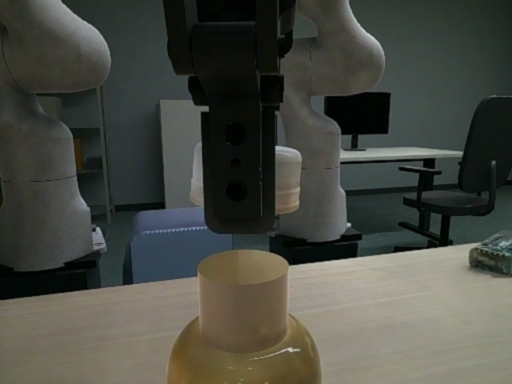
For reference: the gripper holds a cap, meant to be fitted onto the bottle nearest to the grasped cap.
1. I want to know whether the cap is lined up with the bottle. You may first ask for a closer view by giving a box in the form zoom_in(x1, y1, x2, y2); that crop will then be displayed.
zoom_in(160, 150, 320, 310)
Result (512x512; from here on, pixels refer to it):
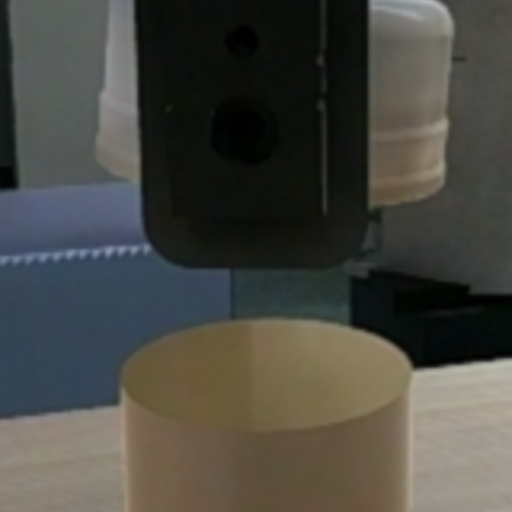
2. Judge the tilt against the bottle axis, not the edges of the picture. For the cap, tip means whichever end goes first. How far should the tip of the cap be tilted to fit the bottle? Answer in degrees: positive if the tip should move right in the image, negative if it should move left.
+5.1°
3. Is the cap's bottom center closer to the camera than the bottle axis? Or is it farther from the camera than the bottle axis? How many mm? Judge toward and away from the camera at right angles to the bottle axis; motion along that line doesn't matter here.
Farther, 1.6 mm
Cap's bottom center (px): [270, 164]
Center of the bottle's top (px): [266, 368]
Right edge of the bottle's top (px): [412, 365]
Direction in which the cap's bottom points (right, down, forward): [-0.08, 0.98, 0.18]
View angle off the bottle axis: 68.0°
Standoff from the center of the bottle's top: 24.8 mm
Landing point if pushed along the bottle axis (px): [273, 362]
